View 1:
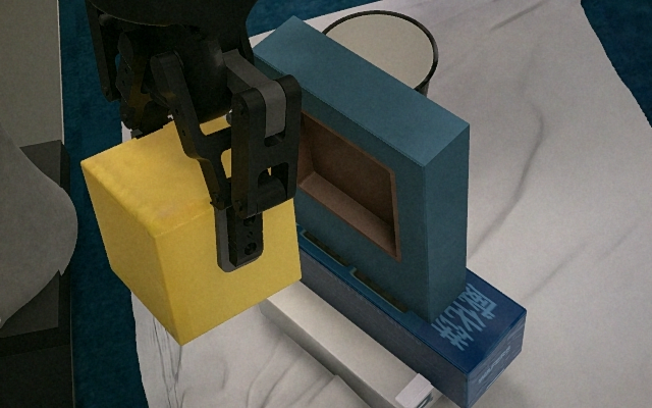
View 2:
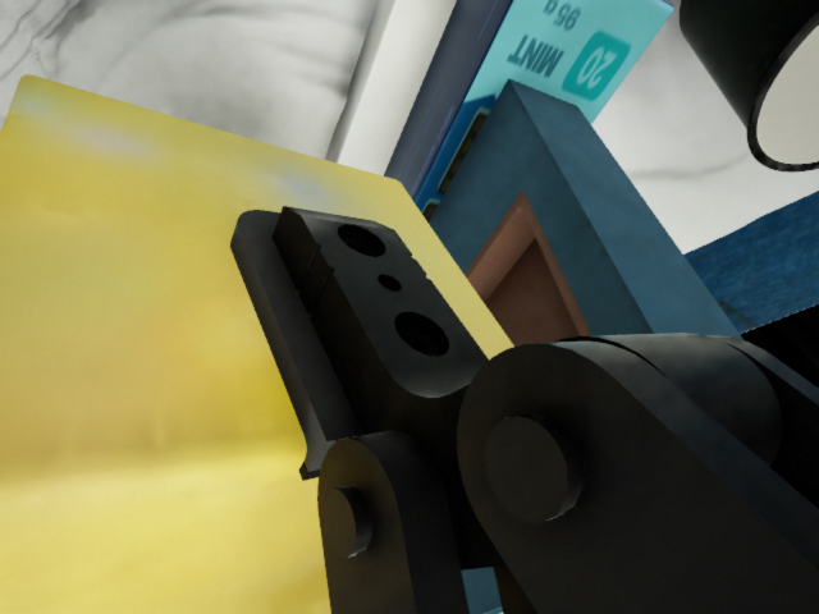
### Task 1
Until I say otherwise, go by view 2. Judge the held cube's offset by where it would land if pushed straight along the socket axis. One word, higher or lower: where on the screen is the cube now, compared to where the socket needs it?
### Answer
lower

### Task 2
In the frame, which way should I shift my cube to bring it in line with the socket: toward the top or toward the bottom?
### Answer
top

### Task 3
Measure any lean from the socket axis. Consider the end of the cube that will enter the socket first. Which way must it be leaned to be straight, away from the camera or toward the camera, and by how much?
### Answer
Toward the camera, 12°

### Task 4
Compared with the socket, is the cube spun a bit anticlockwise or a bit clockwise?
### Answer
anticlockwise

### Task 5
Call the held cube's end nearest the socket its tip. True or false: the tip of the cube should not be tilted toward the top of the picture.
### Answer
True

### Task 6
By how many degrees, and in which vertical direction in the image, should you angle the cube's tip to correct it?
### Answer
5° down

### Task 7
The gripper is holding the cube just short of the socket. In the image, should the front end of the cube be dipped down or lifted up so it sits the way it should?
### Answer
down

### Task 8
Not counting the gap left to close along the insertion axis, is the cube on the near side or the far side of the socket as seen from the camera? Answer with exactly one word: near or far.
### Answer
near

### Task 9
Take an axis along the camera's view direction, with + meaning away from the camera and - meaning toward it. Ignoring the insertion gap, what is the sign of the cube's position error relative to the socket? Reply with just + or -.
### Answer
-

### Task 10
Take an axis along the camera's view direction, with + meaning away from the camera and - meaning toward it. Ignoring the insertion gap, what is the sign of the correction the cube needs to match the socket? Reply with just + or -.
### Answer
+
